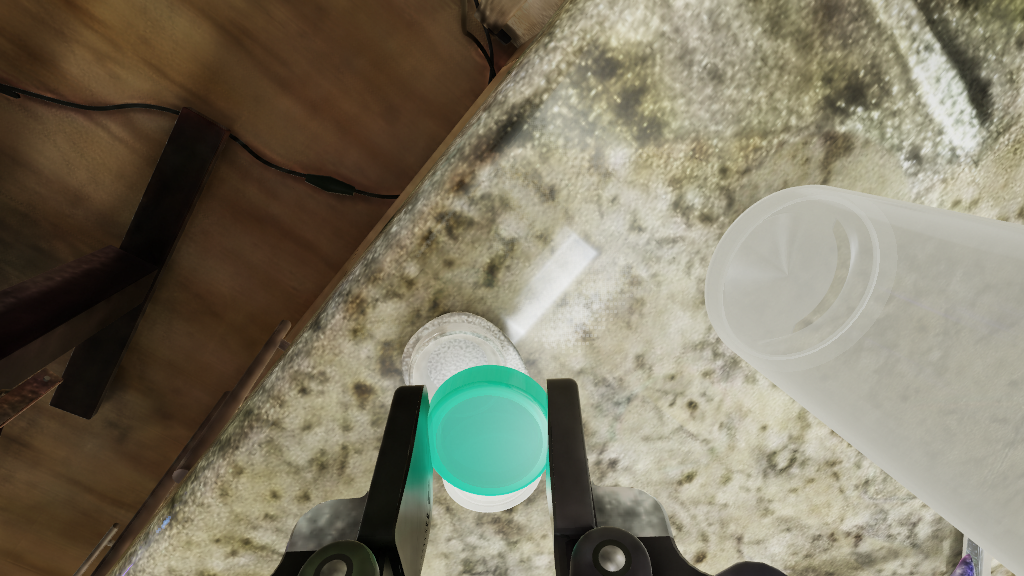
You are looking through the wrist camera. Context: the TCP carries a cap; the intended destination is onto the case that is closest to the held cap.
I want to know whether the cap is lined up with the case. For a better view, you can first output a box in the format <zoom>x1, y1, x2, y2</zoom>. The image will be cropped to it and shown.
<zoom>350, 280, 590, 520</zoom>
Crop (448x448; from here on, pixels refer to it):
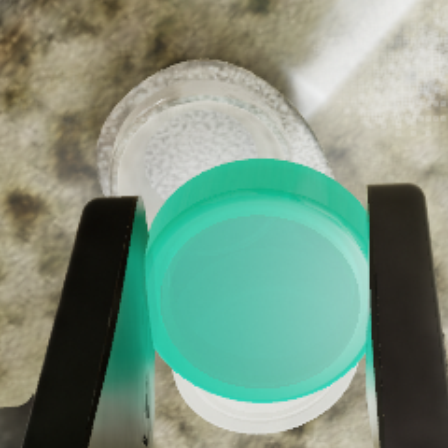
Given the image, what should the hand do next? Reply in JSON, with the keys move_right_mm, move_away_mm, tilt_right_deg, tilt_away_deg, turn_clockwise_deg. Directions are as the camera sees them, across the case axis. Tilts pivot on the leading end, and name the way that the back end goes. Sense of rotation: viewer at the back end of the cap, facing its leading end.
{"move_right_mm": -6.5, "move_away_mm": -1.7, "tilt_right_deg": 9, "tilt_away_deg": 3, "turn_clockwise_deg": 0}
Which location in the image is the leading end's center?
(263, 266)
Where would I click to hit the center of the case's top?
(203, 178)
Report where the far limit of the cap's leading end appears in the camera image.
(276, 367)
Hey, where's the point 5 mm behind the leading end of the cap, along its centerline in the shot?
(261, 287)
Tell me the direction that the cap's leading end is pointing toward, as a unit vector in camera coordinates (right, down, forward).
[0.01, -0.30, 0.96]
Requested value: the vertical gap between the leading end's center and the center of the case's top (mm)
22.4 mm
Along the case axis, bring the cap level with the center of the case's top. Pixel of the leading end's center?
(247, 181)
